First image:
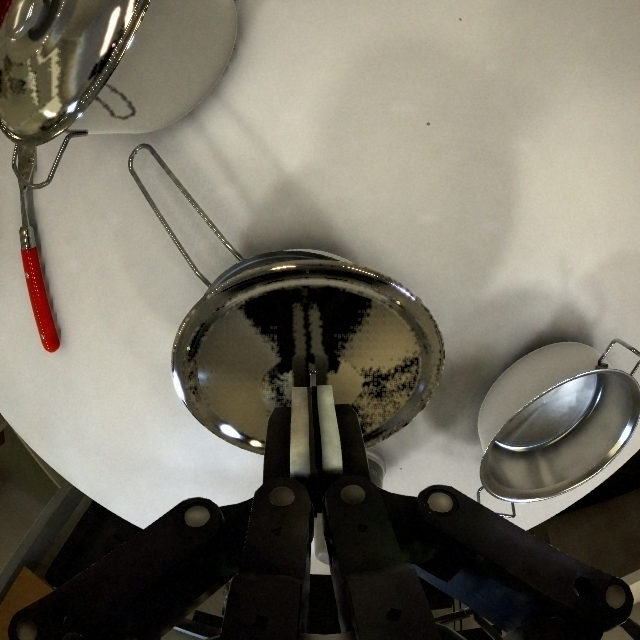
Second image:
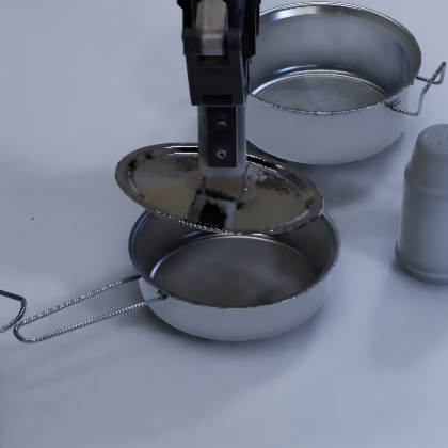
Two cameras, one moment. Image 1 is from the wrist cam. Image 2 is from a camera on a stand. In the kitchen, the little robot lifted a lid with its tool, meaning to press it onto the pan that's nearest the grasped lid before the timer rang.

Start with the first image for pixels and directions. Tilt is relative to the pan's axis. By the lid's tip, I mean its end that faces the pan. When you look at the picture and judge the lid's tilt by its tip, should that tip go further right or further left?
The tip should go further right.
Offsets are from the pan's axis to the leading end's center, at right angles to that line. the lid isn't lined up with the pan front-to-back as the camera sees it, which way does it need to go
back, away from the camera
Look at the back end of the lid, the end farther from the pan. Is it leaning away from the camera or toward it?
Away
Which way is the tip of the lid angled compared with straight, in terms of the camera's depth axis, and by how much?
Toward the camera, 5°
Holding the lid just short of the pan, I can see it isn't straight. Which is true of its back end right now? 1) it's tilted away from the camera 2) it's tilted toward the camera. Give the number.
1
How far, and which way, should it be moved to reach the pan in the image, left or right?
11 mm left
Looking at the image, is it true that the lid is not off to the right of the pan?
No
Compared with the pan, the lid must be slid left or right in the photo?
Left
